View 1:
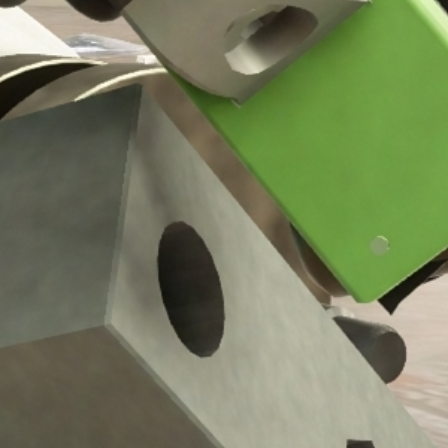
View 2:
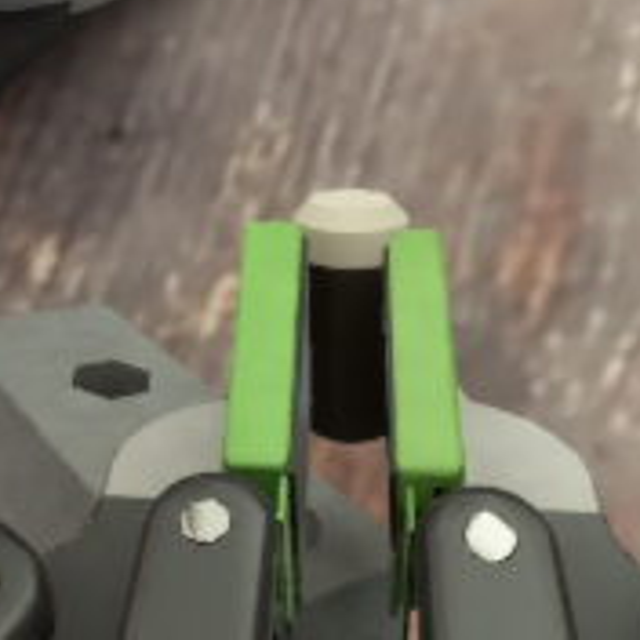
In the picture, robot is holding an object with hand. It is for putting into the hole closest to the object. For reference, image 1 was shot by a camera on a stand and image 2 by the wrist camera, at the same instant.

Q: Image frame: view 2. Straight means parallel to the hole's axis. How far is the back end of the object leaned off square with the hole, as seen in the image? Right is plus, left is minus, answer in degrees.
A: -8°

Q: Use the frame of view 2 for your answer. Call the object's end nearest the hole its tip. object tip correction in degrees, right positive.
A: -8

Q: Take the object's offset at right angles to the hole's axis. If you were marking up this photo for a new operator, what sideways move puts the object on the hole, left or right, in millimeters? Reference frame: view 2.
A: Left, 9.0 mm

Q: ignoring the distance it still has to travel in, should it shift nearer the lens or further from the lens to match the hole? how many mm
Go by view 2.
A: further from the lens, 3.9 mm
